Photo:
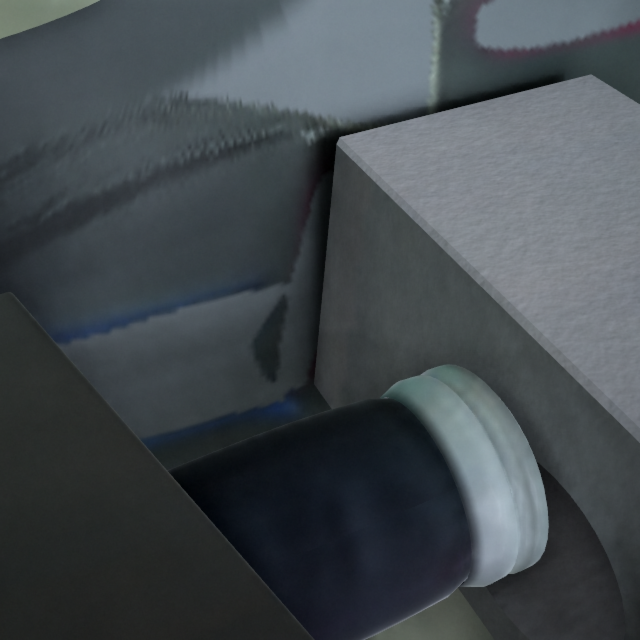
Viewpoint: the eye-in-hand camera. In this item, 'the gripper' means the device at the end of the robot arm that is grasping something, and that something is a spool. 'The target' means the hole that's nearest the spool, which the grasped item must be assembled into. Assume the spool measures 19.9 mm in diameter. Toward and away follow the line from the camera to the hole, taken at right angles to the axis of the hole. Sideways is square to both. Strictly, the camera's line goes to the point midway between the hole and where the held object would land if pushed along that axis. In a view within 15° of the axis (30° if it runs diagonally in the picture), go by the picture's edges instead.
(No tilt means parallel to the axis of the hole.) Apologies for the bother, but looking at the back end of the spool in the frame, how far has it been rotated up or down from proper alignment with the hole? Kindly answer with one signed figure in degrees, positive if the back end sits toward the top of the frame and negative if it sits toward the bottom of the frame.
+4°
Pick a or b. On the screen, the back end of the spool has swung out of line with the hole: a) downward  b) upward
b
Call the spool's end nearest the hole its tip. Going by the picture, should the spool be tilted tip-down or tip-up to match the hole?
tip-up
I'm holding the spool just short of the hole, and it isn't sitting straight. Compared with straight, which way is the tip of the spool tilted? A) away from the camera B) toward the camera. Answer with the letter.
B
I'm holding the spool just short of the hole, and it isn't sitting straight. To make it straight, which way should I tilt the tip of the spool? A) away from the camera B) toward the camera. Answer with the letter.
A
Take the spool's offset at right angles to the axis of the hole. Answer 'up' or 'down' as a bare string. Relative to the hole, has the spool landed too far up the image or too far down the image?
up
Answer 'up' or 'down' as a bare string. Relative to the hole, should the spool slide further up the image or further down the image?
down
